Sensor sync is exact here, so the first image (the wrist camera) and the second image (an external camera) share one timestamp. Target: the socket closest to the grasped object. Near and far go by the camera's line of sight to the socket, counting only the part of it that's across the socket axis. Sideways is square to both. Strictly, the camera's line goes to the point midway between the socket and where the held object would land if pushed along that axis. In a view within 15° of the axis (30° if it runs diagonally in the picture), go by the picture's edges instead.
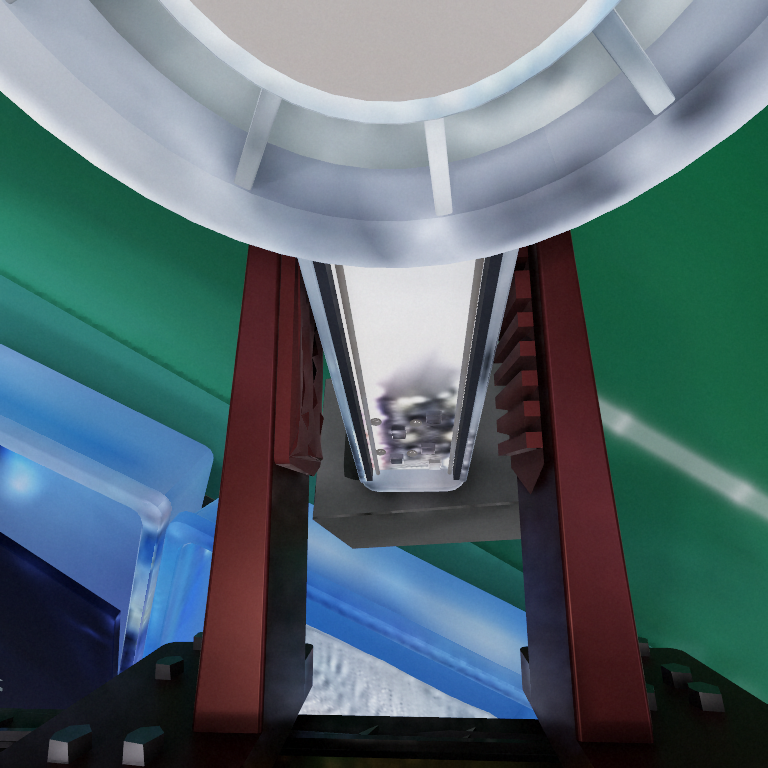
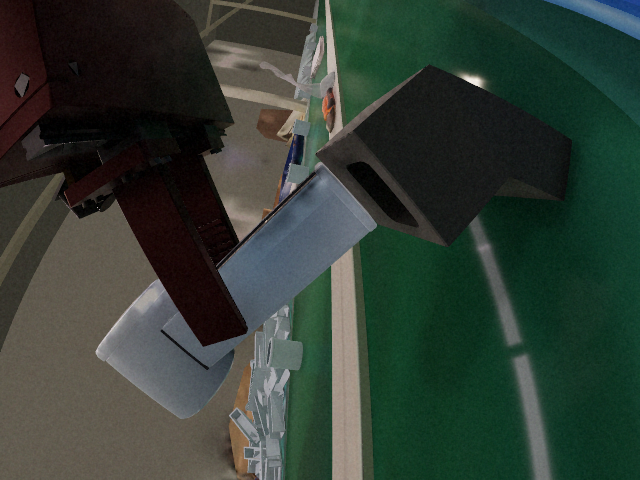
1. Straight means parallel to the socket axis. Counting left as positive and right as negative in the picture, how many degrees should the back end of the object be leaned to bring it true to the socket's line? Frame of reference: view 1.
11.2°
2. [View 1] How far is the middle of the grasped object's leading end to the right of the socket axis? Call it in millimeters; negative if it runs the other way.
4.3
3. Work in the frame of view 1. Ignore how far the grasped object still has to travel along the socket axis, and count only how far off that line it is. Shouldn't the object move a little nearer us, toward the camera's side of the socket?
No
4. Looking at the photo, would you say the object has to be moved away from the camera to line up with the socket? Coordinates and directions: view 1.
Yes
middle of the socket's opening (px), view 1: [390, 429]
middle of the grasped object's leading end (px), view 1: [412, 440]
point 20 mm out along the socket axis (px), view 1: [372, 398]
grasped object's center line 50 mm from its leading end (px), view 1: [409, 332]
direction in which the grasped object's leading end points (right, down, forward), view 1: [0.06, 0.55, 0.83]
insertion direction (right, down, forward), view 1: [0.27, 0.52, 0.81]
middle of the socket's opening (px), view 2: [380, 194]
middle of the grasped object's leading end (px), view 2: [348, 191]
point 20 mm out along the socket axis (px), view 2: [344, 230]
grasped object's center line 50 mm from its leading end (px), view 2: [262, 269]
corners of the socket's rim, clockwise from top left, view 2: [343, 165], [365, 160], [423, 229], [391, 220]
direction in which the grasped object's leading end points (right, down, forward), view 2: [0.73, -0.66, -0.19]
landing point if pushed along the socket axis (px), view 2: [360, 179]
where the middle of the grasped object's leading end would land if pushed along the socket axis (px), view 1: [417, 450]
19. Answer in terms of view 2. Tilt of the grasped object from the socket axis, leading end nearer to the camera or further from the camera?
nearer
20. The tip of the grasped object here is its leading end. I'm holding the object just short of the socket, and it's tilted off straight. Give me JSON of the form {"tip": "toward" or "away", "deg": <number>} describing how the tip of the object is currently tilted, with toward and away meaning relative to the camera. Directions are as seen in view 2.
{"tip": "toward", "deg": 12.0}
